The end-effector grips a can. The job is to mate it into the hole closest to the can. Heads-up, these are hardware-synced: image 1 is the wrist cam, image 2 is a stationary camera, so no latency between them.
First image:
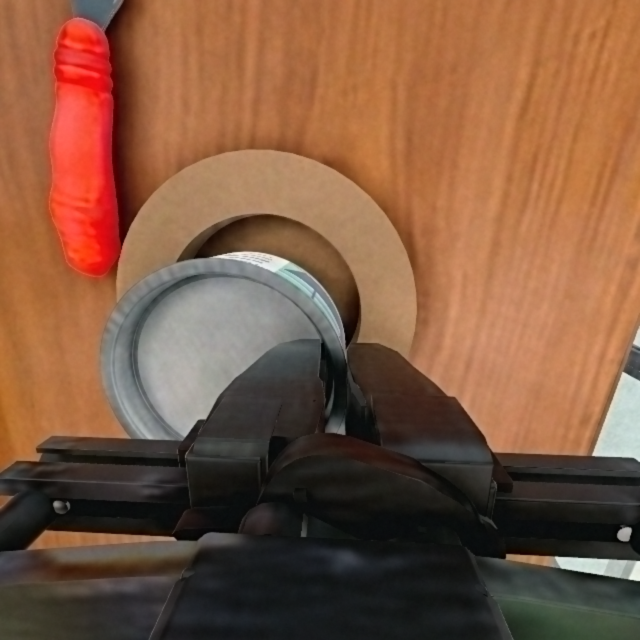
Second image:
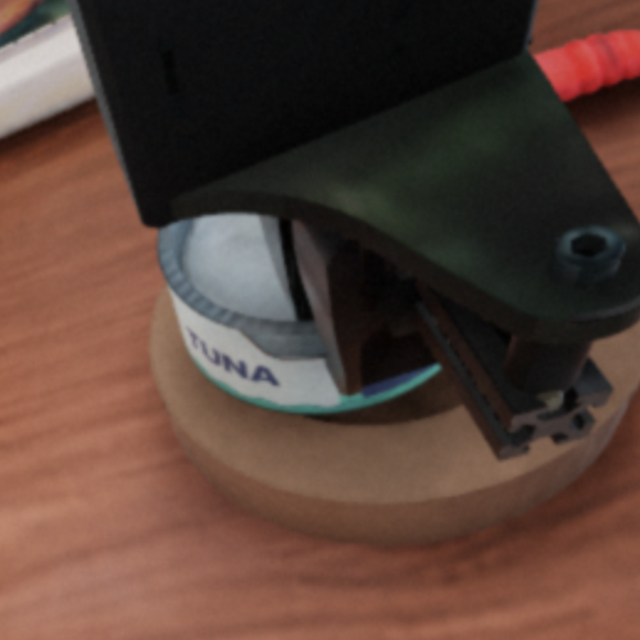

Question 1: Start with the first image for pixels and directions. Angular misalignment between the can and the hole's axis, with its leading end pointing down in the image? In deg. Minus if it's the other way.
0
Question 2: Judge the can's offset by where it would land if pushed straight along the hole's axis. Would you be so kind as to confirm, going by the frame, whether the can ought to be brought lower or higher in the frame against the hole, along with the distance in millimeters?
Higher, 10 mm
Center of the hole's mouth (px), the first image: x=262, y=315
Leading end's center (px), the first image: x=252, y=344
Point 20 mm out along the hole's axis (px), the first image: x=246, y=334
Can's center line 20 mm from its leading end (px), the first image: x=235, y=367
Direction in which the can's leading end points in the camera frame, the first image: [0.07, -0.28, 0.96]
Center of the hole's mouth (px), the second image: x=370, y=302
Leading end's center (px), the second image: x=320, y=303
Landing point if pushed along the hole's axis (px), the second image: x=320, y=308
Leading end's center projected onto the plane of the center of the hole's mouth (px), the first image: x=254, y=342
